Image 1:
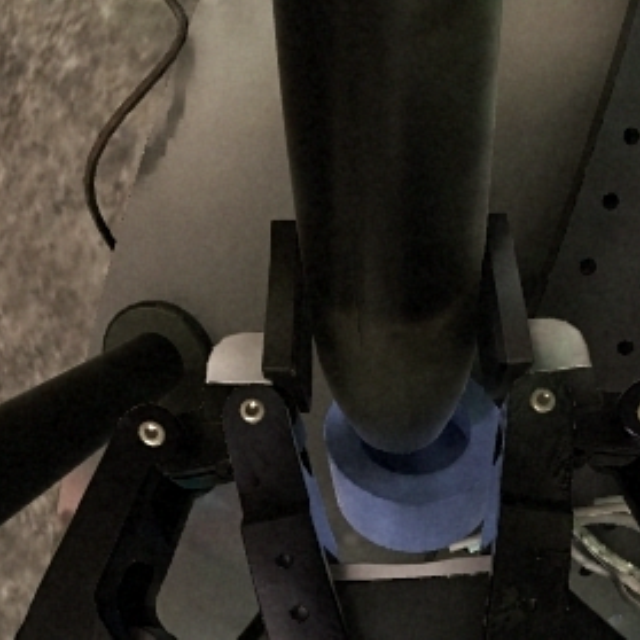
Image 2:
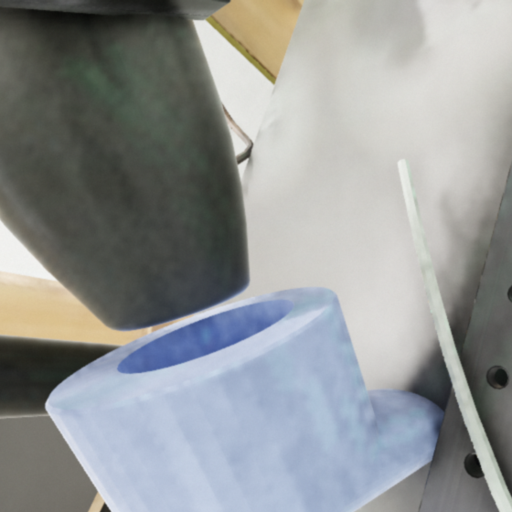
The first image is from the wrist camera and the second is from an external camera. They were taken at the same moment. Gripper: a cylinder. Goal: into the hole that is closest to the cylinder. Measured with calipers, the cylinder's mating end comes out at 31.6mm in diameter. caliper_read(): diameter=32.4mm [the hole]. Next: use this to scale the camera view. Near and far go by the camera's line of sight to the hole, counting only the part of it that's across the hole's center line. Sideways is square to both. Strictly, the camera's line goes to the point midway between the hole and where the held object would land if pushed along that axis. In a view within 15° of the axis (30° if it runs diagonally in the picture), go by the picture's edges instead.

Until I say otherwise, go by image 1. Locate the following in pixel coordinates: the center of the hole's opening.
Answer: (414, 427)

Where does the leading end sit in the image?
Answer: (399, 418)

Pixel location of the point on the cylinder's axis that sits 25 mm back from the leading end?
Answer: (396, 364)

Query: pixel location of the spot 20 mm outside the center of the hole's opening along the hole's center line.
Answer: (413, 387)

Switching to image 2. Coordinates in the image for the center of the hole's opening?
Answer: (214, 329)

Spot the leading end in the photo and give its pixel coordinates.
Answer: (188, 308)

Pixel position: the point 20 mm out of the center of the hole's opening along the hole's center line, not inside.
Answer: (173, 233)

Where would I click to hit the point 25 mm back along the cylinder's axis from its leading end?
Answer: (132, 183)

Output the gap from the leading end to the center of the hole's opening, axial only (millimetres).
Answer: 5.4 mm

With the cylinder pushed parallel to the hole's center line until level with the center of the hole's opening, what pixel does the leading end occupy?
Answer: (199, 332)

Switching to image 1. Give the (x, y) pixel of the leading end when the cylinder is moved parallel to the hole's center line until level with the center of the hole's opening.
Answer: (399, 429)

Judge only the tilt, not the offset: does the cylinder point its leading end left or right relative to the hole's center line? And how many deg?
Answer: 0°

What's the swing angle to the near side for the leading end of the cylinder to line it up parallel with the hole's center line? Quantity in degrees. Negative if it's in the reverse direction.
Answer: -1

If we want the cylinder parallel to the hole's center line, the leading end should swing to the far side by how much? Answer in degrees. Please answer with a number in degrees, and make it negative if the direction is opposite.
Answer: +1

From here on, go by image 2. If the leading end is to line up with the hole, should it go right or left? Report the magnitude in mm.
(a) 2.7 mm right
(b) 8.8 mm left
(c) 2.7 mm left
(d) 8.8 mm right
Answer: a

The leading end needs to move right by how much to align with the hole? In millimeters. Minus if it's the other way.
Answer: +2.7
